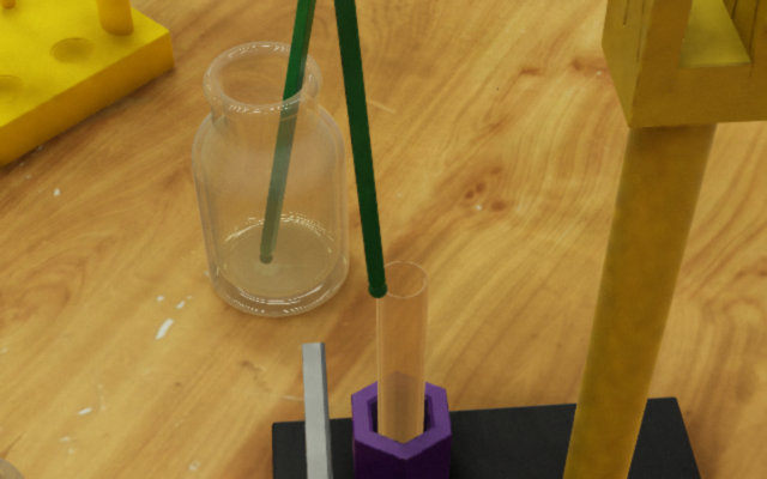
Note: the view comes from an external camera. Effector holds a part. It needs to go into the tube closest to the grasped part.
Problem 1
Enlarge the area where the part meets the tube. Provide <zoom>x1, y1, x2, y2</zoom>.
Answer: <zoom>260, 210, 490, 440</zoom>
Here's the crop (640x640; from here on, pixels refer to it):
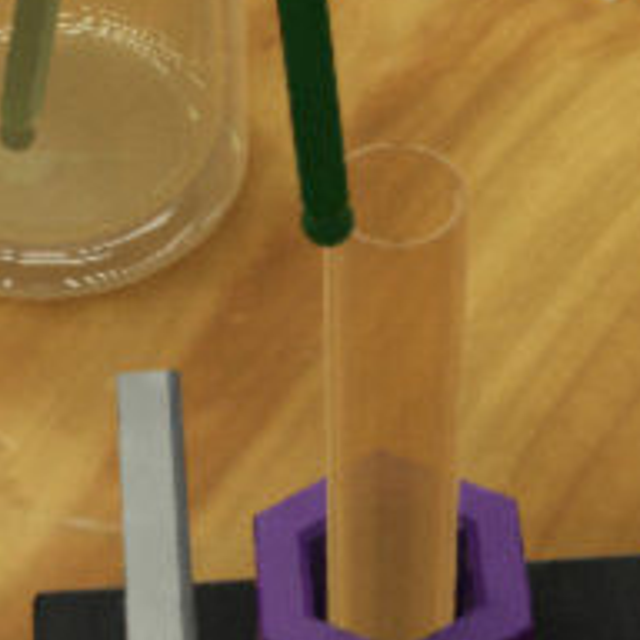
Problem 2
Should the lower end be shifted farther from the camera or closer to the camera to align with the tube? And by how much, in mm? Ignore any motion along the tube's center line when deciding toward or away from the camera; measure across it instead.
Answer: 7.1 mm farther
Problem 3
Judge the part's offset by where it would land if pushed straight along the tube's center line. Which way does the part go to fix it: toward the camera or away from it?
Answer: Away from the camera, 7.1 mm.
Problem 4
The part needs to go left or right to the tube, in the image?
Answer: Right
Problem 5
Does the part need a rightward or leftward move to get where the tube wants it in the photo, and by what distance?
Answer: Rightward, 5.6 mm
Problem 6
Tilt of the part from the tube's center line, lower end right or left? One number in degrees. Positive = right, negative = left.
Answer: 5
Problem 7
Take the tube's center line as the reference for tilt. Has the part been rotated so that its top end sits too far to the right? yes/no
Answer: no
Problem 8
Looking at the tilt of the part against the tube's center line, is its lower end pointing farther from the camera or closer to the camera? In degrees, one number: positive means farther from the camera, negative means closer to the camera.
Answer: -5
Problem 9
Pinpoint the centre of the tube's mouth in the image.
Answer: (396, 194)
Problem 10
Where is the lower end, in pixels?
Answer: (329, 240)
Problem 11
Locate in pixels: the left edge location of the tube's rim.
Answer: (334, 193)
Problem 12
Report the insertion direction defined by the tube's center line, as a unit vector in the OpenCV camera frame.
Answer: [0.00, 0.70, 0.72]
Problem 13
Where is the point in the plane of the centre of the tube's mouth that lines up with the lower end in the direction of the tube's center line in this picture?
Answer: (329, 256)
